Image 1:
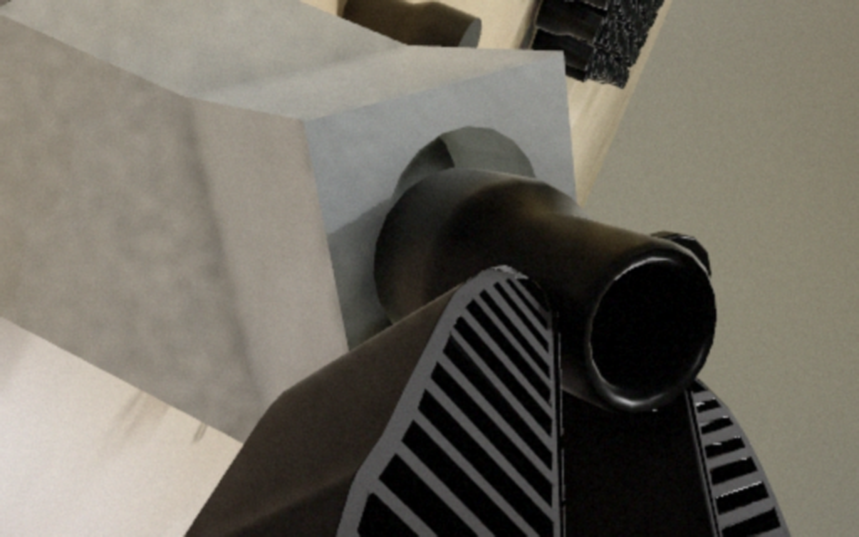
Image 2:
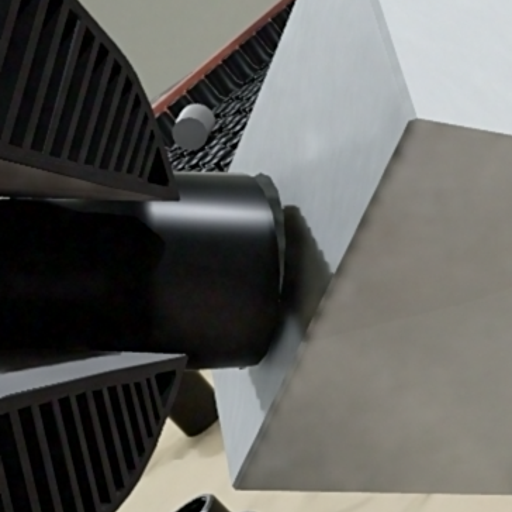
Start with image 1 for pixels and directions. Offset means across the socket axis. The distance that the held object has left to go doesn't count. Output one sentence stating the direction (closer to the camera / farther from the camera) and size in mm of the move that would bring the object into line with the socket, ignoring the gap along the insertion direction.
Move it 1.3 mm farther from the camera.

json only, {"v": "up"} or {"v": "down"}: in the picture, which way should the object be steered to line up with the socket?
{"v": "up"}

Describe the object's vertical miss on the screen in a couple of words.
Too far down

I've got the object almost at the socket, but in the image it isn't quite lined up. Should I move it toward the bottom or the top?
top

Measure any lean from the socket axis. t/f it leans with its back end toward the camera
true
